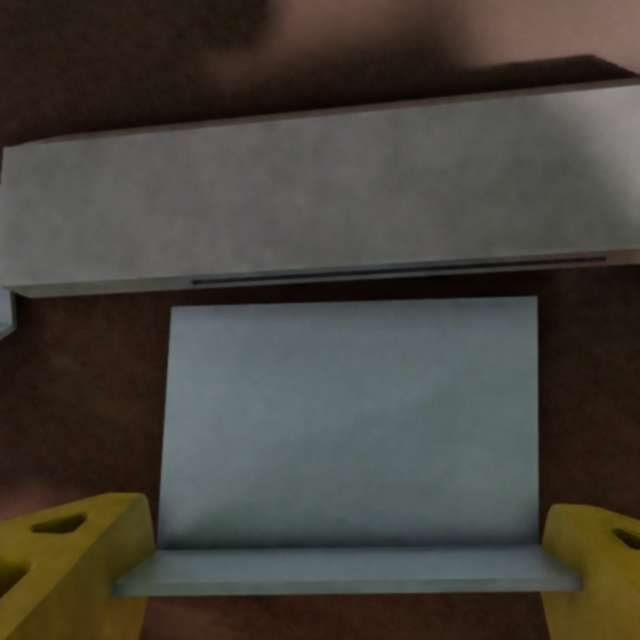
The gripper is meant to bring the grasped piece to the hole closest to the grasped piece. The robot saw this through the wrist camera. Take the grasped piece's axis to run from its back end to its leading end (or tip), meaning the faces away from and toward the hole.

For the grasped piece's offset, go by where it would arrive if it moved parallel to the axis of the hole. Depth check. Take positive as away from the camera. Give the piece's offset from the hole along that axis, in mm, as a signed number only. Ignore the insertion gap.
+10.8

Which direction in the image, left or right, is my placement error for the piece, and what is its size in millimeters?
Left, 5.3 mm

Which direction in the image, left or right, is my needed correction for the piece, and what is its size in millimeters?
Right, 5.3 mm

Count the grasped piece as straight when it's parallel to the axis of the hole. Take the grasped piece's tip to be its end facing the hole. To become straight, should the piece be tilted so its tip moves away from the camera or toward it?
It should be tilted so its tip moves away from the camera.

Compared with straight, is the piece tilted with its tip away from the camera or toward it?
It's tilted with its tip toward the camera.
